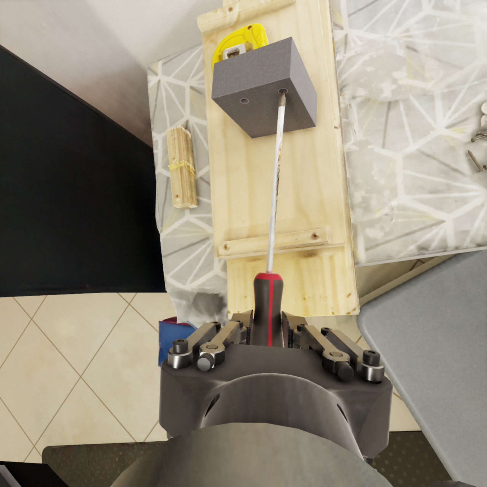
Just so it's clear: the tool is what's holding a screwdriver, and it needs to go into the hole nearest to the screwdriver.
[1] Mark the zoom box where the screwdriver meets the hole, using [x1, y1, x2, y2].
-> [240, 40, 340, 140]
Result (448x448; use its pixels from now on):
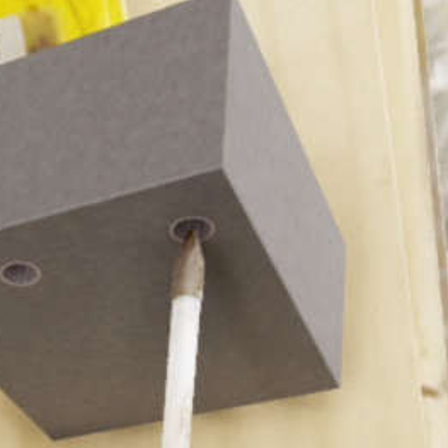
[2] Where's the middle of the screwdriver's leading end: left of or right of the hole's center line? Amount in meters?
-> 0.000 m
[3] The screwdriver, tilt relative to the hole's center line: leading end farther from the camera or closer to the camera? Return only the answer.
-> Closer
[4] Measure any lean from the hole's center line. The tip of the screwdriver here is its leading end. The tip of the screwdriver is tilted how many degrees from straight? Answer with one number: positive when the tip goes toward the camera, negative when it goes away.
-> +4°
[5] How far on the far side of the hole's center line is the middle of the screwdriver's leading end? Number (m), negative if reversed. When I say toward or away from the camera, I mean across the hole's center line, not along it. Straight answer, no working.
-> 0.000
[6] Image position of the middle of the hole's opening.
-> [191, 229]
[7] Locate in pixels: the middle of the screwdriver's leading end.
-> [191, 231]
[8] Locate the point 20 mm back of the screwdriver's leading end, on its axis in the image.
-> [185, 342]
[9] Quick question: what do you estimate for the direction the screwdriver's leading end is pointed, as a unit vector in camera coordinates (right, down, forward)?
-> [0.05, -1.00, 0.03]
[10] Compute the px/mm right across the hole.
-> 5.6
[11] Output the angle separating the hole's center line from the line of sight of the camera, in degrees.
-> 56
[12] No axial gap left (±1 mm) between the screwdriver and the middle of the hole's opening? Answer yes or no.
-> Yes
